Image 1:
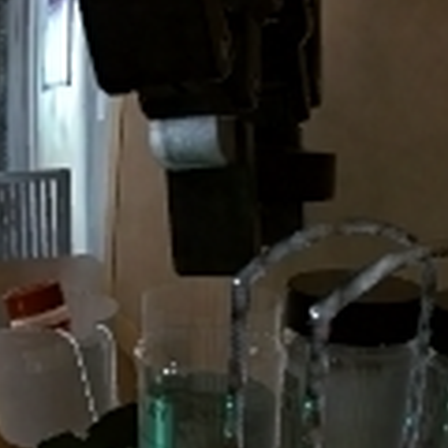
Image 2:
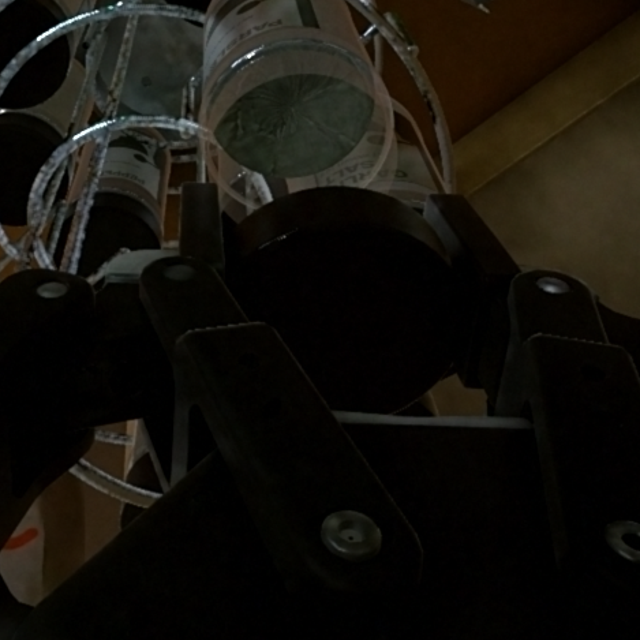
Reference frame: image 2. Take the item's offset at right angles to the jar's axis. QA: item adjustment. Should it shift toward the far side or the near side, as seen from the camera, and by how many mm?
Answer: Near side, 11.4 mm
